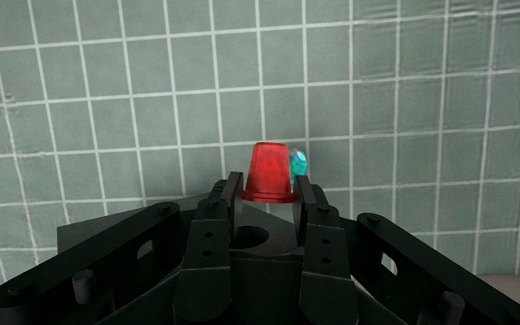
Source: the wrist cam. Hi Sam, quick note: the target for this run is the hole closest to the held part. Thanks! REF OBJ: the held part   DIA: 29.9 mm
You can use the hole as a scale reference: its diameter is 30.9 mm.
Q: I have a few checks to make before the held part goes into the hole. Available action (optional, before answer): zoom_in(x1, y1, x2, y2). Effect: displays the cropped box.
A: zoom_in(200, 100, 380, 280)
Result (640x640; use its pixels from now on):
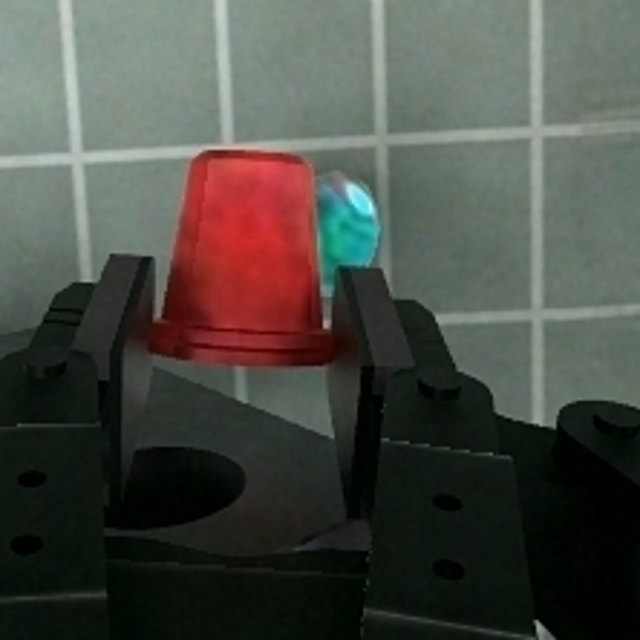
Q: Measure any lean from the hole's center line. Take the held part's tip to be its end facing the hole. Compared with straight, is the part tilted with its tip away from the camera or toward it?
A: It's tilted with its tip toward the camera.
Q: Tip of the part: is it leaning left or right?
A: Left.
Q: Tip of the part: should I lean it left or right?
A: Right.
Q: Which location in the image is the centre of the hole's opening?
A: [151, 484]
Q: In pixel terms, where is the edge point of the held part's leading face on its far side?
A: [233, 344]
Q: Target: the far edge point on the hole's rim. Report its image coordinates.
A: [153, 447]
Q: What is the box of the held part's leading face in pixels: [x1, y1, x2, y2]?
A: [144, 342, 335, 367]
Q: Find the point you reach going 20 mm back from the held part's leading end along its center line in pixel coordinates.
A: [247, 227]
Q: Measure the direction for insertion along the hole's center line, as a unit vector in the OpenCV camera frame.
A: [0.06, 0.98, 0.17]
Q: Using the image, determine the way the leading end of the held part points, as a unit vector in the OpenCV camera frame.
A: [-0.06, 1.00, -0.02]
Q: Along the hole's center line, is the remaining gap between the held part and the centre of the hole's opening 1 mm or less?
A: No
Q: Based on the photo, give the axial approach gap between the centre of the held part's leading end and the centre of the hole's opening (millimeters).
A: 21.3 mm
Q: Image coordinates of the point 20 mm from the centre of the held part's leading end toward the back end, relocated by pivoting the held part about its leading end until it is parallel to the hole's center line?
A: [232, 229]
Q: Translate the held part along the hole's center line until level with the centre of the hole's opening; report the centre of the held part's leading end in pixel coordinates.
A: [247, 480]
